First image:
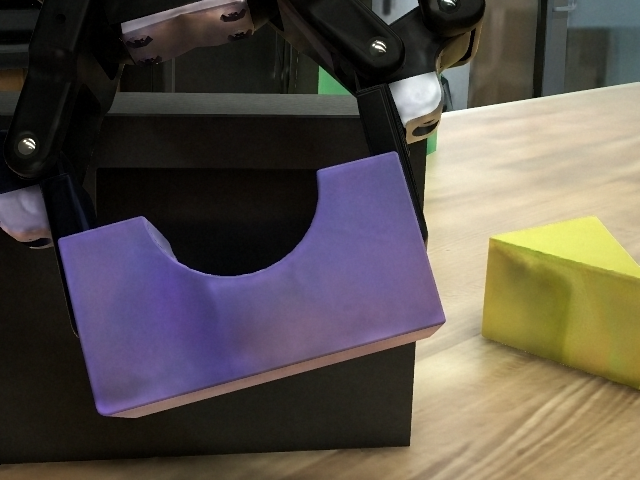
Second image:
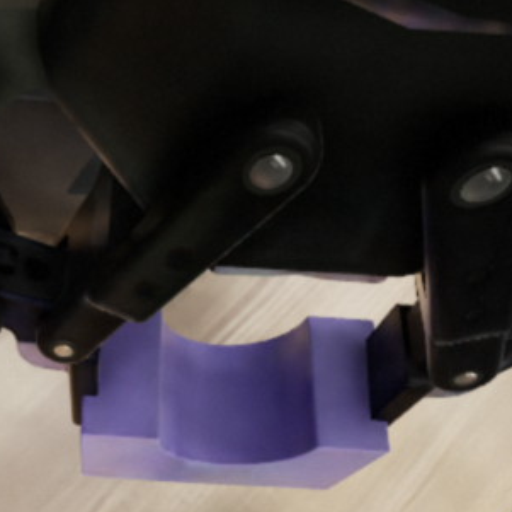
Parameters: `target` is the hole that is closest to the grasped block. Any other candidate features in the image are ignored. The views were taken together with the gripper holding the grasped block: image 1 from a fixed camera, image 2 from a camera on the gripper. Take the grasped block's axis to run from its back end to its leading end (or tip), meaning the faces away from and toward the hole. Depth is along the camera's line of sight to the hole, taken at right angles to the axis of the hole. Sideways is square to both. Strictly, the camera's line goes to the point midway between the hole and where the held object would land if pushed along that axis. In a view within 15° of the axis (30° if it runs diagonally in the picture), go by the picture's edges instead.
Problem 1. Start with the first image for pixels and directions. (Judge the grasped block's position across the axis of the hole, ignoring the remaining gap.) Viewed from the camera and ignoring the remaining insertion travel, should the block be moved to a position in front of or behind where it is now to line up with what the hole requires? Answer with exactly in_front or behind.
in_front

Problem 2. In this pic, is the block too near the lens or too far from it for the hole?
Too far

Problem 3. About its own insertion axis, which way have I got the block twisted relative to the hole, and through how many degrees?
Counterclockwise, through 15.3 degrees.

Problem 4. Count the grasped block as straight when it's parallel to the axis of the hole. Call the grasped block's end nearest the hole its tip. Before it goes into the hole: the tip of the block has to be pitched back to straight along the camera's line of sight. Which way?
Toward the lens

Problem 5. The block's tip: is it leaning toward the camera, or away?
away

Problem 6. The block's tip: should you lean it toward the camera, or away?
toward

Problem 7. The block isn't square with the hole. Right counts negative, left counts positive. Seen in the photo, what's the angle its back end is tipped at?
1.9°
